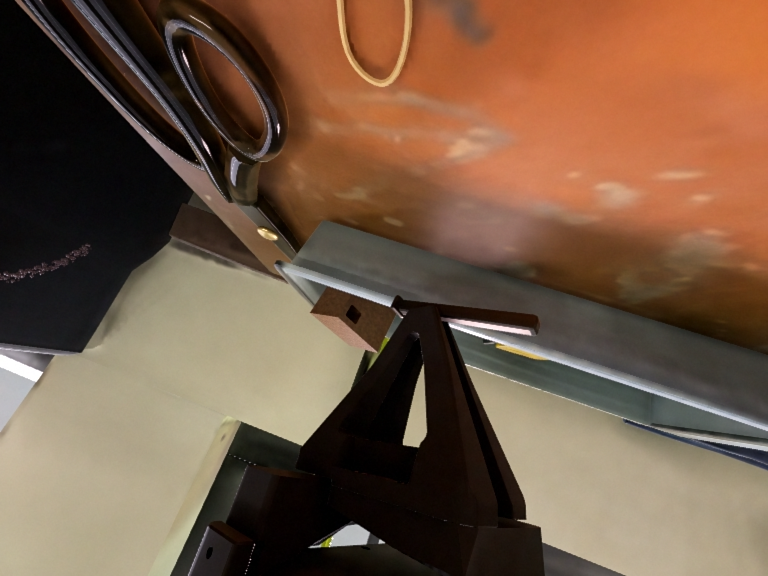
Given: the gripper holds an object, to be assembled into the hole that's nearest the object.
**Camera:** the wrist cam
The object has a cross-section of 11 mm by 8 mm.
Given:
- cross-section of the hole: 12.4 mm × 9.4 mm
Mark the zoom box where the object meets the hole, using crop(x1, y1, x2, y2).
crop(270, 210, 530, 470)
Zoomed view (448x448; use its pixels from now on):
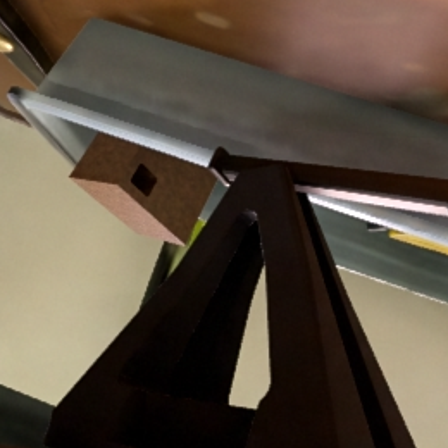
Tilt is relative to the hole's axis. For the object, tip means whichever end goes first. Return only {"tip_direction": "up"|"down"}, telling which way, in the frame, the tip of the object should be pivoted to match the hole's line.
{"tip_direction": "down"}
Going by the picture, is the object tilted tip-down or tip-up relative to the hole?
tip-up
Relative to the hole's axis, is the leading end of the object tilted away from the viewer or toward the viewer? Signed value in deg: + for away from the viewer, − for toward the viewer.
+2
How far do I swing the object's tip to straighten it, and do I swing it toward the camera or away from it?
2°, toward the camera
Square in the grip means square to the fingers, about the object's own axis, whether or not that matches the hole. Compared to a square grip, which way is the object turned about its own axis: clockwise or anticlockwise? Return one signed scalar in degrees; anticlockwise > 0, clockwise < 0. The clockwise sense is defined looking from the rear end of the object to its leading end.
-6
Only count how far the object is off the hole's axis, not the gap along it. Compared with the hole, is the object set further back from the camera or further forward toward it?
Further forward
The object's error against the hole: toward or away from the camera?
Toward
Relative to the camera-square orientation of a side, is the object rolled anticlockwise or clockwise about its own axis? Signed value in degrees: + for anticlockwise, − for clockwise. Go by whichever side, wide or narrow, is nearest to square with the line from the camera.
-29
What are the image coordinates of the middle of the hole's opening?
(144, 180)
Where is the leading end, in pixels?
(220, 166)
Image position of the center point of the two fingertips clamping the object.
(271, 174)
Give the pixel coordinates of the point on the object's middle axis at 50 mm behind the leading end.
(376, 187)
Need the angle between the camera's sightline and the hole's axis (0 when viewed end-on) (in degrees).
41 deg
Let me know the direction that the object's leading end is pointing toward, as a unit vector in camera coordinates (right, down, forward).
[-0.70, -0.06, 0.71]
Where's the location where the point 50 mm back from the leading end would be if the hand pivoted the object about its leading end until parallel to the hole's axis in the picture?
(380, 180)
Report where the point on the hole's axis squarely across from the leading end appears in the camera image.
(253, 195)
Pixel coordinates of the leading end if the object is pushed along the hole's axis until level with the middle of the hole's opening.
(110, 155)
